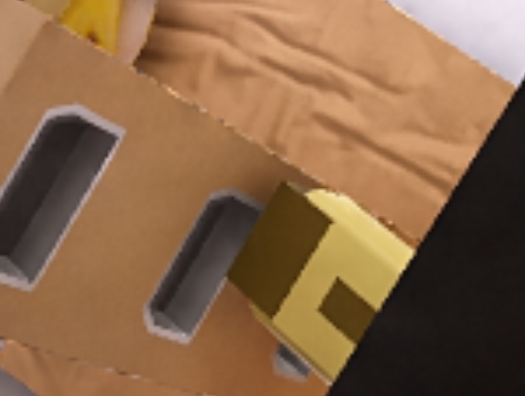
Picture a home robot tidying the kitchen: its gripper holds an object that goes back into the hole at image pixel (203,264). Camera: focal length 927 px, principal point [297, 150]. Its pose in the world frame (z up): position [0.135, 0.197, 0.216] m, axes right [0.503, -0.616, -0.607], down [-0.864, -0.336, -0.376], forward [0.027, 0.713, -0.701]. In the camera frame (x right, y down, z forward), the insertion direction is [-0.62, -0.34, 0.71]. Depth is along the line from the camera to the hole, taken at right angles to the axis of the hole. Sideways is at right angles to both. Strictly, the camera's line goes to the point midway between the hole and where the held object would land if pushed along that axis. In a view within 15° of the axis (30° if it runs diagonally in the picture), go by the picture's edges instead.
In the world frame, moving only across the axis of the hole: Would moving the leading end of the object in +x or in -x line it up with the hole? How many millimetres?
12 mm -x
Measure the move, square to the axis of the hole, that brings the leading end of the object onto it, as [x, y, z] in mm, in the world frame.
[-11.9, 0.0, 7.9]
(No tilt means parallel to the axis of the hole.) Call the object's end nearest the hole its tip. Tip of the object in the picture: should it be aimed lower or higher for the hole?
lower
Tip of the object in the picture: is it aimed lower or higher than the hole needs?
higher
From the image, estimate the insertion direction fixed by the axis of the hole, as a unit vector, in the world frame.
[0.00, 1.00, 0.00]
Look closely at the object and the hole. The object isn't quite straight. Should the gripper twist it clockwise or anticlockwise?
clockwise
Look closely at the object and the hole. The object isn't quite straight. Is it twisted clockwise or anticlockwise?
anticlockwise
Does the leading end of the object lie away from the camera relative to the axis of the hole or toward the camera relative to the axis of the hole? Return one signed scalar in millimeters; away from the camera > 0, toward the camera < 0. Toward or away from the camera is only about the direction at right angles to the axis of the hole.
6
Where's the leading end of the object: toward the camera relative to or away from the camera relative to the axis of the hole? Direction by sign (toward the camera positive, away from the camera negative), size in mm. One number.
-6
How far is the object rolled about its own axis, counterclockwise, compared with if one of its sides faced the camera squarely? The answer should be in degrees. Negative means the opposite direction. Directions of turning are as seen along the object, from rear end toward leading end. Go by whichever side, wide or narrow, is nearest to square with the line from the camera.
17
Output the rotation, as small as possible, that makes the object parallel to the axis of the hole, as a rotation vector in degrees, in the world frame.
[-8, 0, 7]
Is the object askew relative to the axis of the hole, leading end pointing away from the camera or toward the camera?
Toward
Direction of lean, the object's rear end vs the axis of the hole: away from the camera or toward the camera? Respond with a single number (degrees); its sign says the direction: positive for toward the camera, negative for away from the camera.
-9
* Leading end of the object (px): [273, 233]
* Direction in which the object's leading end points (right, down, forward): [-0.63, -0.48, 0.61]
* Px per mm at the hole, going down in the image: 5.2
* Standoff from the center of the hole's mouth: 4 mm
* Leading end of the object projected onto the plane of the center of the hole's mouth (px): [260, 224]
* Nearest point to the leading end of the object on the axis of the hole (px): [215, 274]
